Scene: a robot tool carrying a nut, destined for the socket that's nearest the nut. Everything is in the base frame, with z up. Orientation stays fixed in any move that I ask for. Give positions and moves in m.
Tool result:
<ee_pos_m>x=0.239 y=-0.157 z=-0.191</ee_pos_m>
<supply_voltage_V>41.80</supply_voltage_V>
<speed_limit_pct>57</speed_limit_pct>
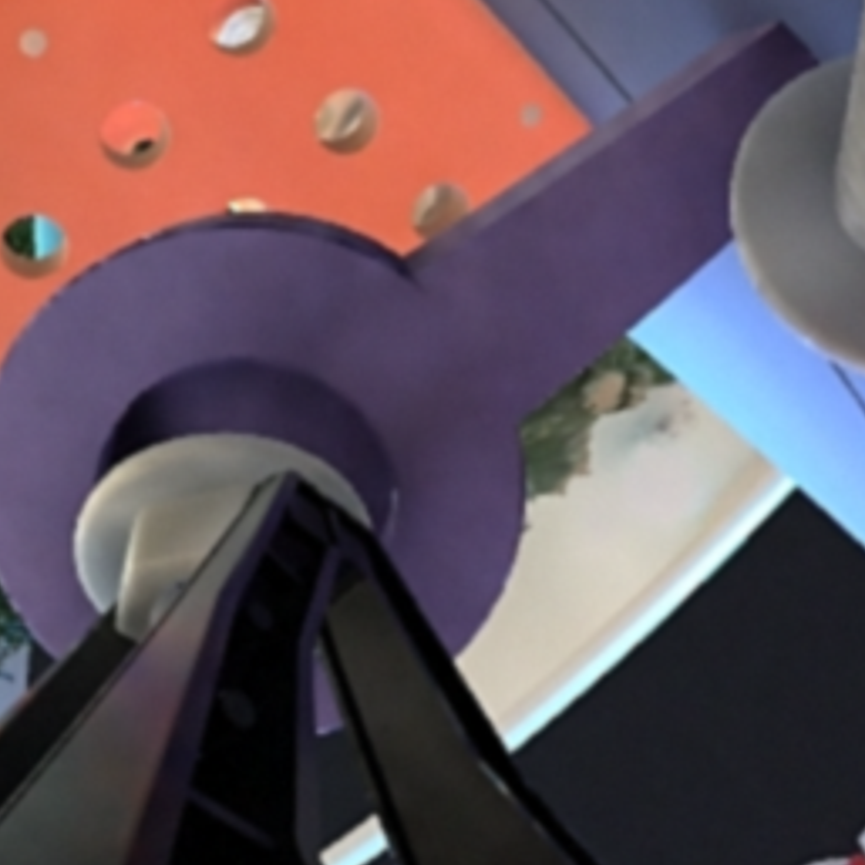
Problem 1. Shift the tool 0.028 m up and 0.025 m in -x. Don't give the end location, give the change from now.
x=-0.025 y=0.000 z=0.028
